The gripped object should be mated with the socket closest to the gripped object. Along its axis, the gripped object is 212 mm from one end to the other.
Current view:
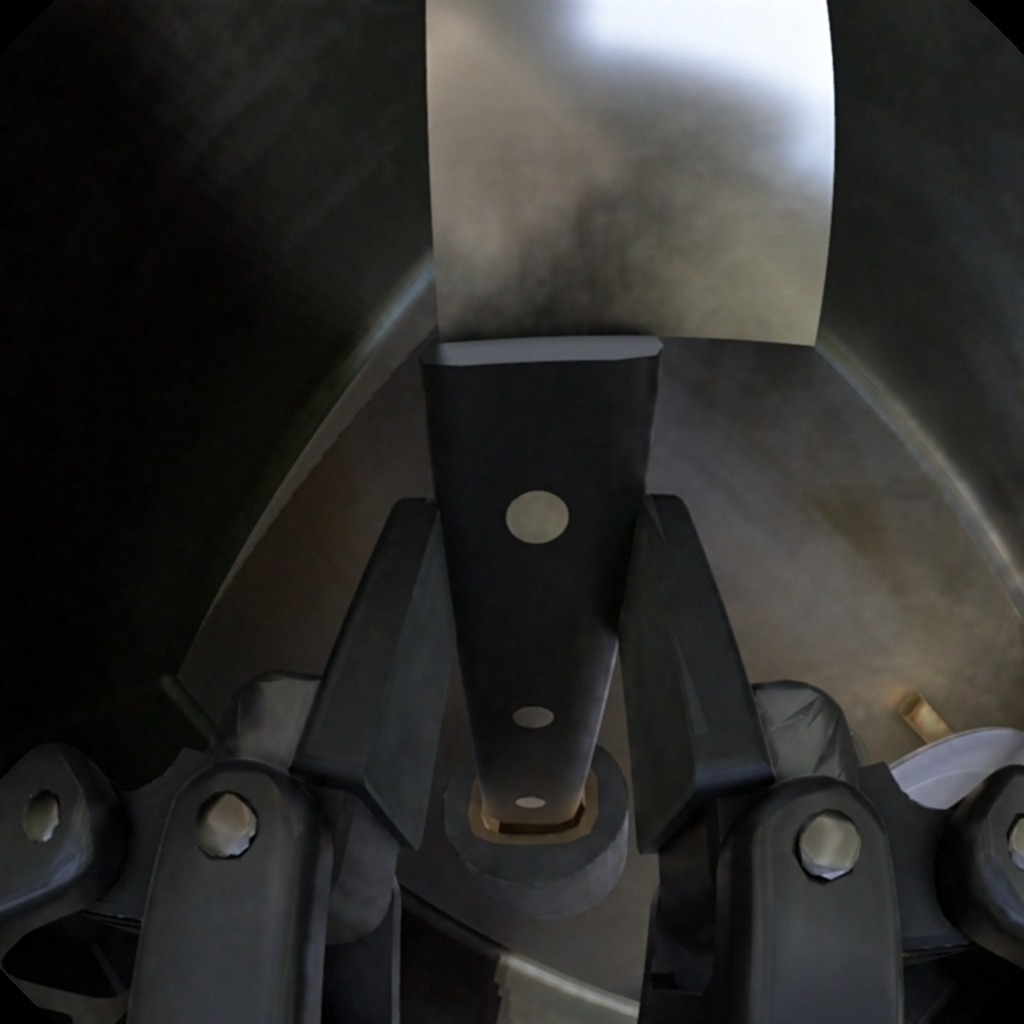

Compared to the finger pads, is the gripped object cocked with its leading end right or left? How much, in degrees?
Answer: 0°

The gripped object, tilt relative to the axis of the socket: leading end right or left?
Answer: left

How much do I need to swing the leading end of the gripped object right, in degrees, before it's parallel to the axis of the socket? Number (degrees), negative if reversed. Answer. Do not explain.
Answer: 7

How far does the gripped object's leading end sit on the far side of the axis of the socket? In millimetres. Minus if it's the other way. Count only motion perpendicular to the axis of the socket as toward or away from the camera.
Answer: 0.2

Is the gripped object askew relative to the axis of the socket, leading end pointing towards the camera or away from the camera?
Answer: away
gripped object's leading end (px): (531,791)
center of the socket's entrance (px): (532,799)
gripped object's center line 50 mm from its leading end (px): (532,695)
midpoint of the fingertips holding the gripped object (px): (538,555)
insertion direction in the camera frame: [0.17, 0.87, 0.45]
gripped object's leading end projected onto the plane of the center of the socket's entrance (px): (533,798)
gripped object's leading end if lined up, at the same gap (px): (530,792)
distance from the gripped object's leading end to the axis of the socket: 0.4 mm
